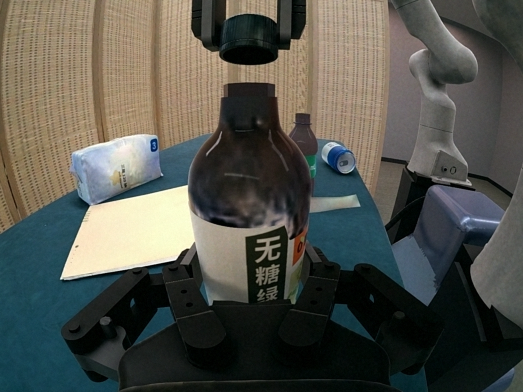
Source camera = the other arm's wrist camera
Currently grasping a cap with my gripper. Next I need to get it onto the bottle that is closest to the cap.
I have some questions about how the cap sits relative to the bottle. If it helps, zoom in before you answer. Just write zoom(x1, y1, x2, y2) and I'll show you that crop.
zoom(200, 0, 320, 120)
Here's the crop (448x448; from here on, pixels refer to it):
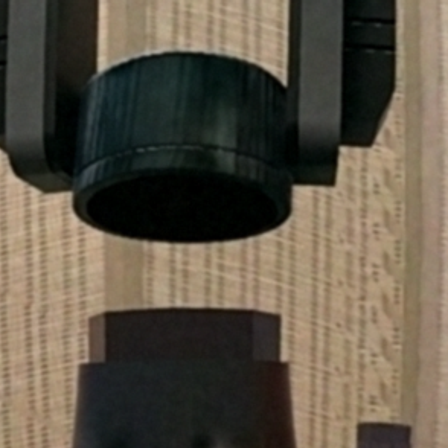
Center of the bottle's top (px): (185, 313)
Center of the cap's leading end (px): (181, 211)
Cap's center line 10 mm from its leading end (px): (184, 148)
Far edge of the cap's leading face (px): (181, 245)
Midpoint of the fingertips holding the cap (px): (181, 128)
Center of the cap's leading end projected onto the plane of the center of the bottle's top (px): (180, 317)
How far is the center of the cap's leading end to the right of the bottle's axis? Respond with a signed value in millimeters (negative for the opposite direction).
-0.5
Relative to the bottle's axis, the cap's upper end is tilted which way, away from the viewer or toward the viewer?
Away
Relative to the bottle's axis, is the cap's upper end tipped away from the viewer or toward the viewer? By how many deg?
10.4 degrees away
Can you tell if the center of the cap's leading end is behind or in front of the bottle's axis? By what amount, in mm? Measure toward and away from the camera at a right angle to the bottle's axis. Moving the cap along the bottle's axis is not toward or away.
Unclear from this view: probably between 2.0 mm behind and 15.0 mm behind. A closer look or another angle would help.
